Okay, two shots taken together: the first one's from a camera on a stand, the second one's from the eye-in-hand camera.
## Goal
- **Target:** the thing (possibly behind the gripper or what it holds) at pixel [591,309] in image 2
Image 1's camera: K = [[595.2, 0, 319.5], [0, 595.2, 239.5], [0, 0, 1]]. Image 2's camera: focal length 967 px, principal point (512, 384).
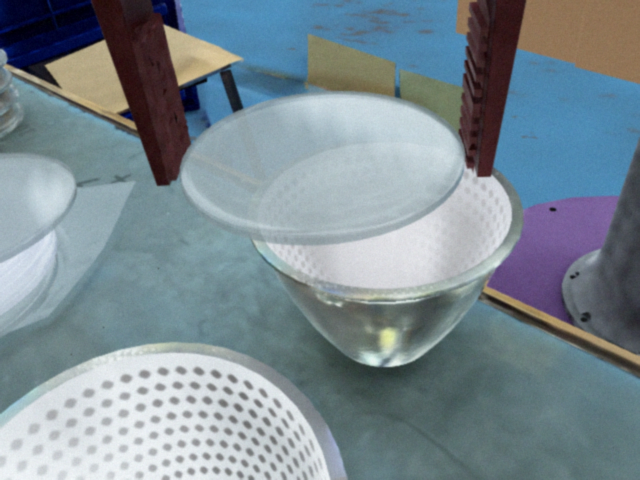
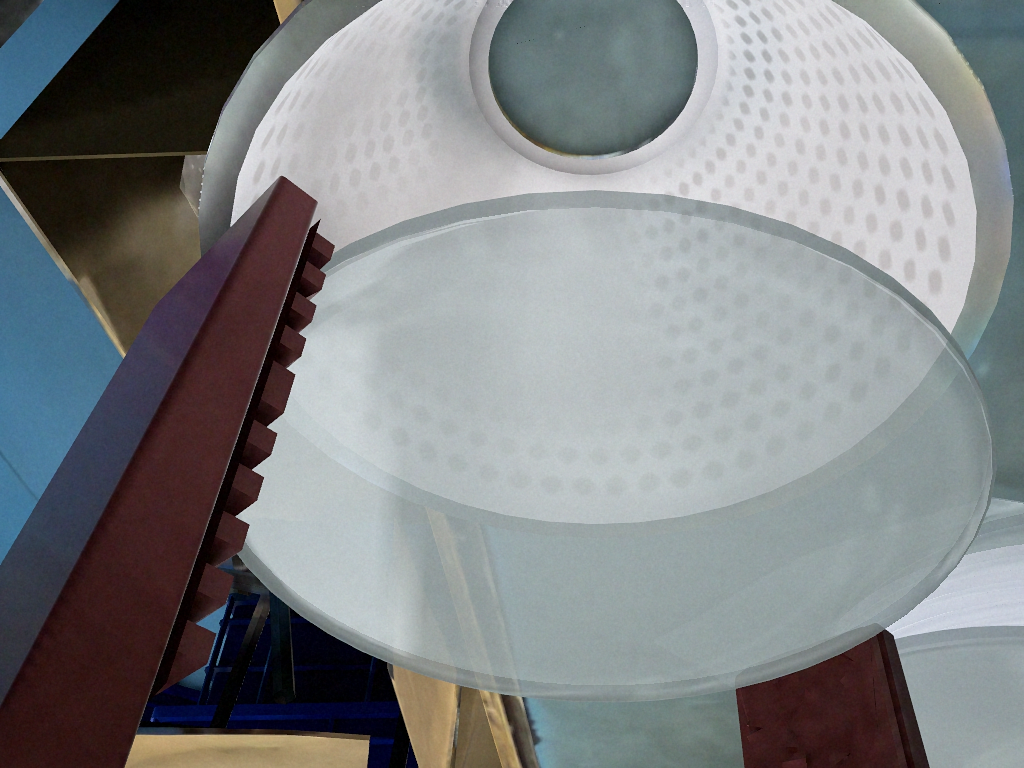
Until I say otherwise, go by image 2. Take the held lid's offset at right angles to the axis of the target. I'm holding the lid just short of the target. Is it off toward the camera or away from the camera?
It's off away from the camera.

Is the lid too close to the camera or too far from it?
Too far
